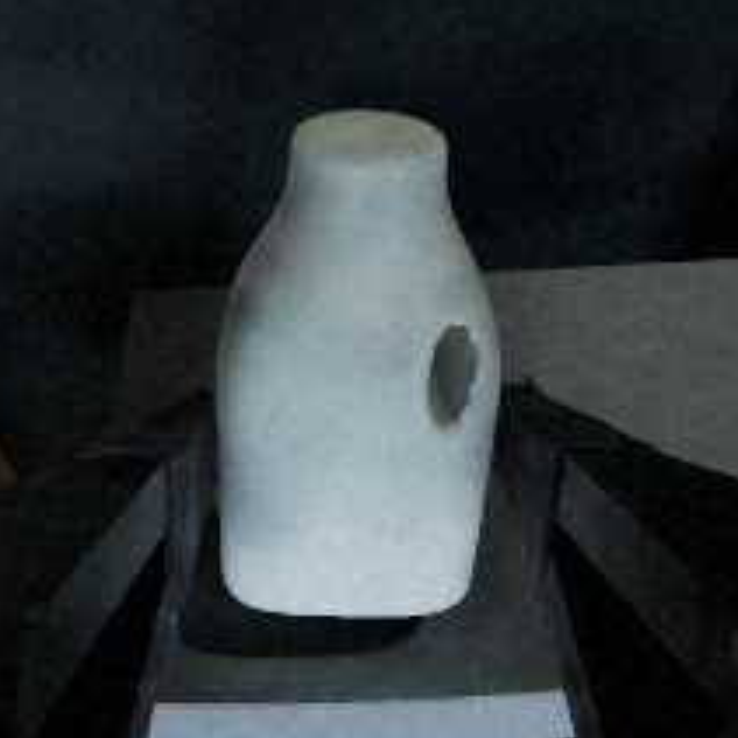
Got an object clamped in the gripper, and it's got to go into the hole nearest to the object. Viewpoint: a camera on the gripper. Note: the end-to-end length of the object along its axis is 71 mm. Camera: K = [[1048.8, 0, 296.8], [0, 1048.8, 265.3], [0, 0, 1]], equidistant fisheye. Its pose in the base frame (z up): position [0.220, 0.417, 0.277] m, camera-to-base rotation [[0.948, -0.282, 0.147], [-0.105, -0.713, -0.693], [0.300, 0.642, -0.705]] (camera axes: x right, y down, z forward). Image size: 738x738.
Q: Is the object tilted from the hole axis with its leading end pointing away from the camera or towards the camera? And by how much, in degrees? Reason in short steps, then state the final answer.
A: If it were straight, the object would be seen about 30° from end-on
It's seen about 47° from end-on
Its tail end leans 47 - 30 = 17° away from the camera, so its leading end points towards the camera
Answer: 17° towards
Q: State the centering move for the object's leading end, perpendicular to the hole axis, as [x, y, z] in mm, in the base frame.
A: [-8.0, 0.1, -3.9]
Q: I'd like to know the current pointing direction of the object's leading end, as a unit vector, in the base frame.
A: [-0.20, -0.95, 0.24]
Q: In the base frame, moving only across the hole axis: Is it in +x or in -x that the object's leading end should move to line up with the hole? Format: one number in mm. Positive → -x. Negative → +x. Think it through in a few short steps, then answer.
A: Move right ≈ -8.6 mm, along [0.98, -0.02, 0.19]
Move away from the camera ≈ 2.3 mm, along [0.19, 0.00, -0.98]
x: -8.6 × 0.98 + 2.3 × 0.19 = -8.0 mm
Answer: 8.0
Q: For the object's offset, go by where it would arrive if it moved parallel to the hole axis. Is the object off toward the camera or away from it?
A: toward
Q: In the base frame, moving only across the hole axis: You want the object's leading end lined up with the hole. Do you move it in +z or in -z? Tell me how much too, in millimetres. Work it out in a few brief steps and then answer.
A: Move right ≈ -8.6 mm, along [0.98, -0.02, 0.19]
Move away from the camera ≈ 2.3 mm, along [0.19, 0.00, -0.98]
z: -8.6 × 0.19 + 2.3 × -0.98 = -3.9 mm
Answer: 3.9 mm -z
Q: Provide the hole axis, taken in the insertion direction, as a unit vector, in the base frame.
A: [-0.02, -1.00, 0.00]
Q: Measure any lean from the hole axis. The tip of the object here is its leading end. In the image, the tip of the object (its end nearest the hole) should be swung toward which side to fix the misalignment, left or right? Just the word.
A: right
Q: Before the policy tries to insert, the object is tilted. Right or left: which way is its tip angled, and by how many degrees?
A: Left, 8 degrees
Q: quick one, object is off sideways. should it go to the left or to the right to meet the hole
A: to the left
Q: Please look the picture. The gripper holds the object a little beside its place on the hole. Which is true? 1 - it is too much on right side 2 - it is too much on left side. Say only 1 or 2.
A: 1
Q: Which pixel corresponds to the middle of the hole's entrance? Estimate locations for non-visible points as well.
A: (294, 564)
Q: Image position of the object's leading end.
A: (346, 554)
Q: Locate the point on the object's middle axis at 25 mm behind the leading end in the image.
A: (353, 430)
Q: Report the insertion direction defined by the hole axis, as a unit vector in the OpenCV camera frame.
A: [0.09, 0.72, 0.69]
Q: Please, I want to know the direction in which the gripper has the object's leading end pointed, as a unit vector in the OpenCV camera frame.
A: [-0.02, 0.89, 0.46]
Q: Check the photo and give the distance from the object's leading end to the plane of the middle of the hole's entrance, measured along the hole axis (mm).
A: 4.8
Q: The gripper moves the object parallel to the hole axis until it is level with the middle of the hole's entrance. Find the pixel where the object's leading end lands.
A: (347, 568)
